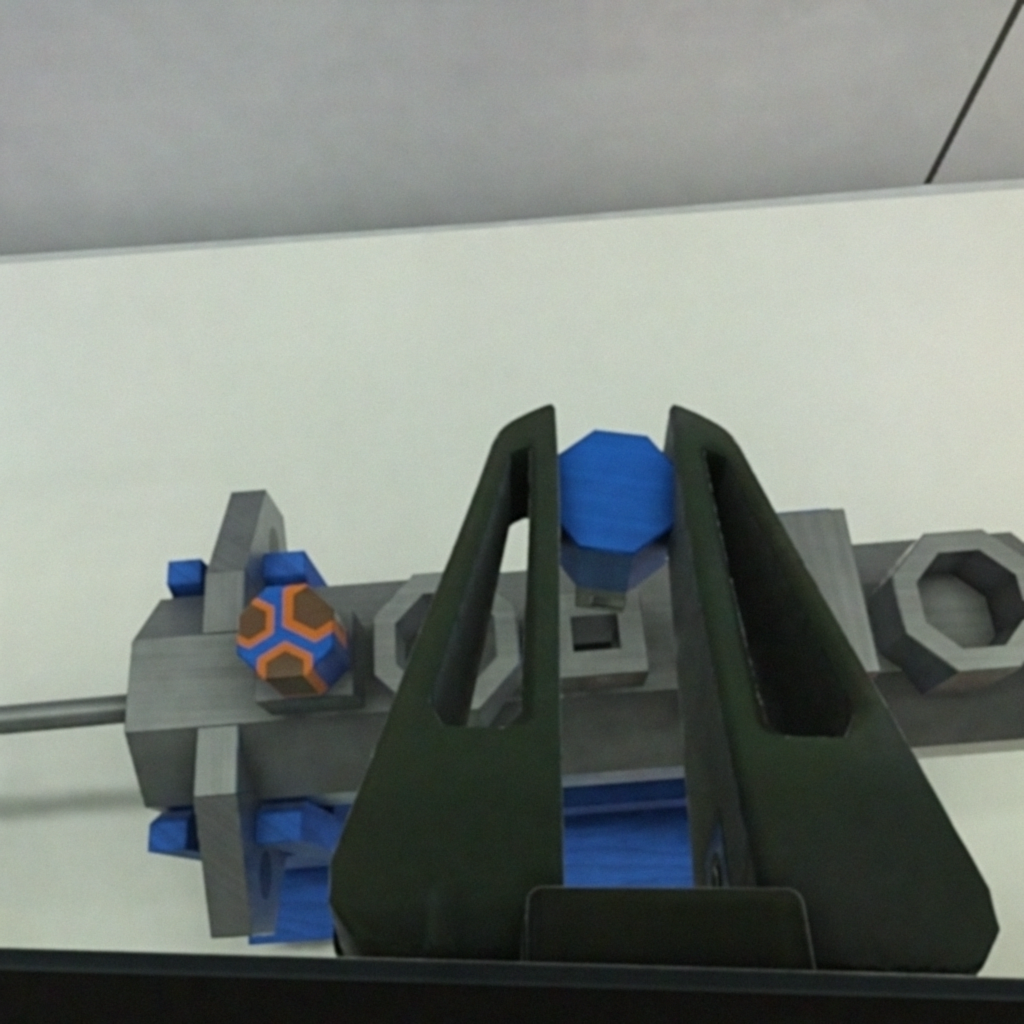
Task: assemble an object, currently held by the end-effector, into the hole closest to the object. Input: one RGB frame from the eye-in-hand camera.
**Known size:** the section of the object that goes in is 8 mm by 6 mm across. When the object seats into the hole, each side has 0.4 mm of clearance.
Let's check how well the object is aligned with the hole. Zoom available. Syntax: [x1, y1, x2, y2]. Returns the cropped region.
[500, 500, 670, 670]
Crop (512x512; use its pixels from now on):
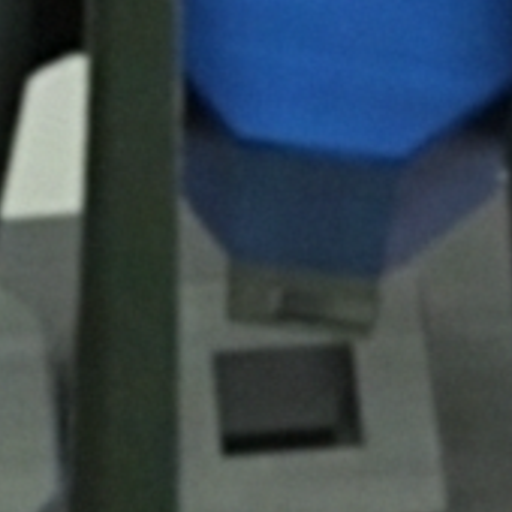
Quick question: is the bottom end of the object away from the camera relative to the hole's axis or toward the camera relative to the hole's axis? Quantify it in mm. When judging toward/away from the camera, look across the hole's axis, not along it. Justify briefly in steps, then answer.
Bottom at (305, 280), hole at (287, 398)
Gap along the axis ≈ 20.8 mm
Pushed straight in, it lands at (288, 387)
Its miss has a component of 11.7 px away from the camera
Scale that way ≈ 16.04 px/mm
Offset = 11.7 / 16.04 = 0.7 mm
So: away, 0.7 mm
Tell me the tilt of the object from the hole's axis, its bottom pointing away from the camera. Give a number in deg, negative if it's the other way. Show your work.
If it were straight, the object would be seen about 18° from end-on
It's seen about 17° from end-on
Its top leans 18 - 17 = 1° toward the camera, so its bottom points away from the camera
So: 1
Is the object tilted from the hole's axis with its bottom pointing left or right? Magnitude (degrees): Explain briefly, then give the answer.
Bottom at (305, 280)
30 mm back along its center line: (329, 77)
If it were straight, that would be at (339, 69)
The difference has a component of 8.2 px left
At about 22.73 px/mm, that's 8.2 / 22.73 = 0.4 mm
Its top leans asin(0.4 / 30) = 1° that way, so its bottom points right
So: right, 1 degree
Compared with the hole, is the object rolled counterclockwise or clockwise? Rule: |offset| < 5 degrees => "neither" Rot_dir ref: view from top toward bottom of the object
clockwise
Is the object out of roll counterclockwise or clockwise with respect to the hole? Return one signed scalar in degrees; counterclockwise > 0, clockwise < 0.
-13
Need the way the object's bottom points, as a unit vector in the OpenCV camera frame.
[0.05, 0.38, 0.93]
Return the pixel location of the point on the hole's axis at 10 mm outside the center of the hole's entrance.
(294, 351)
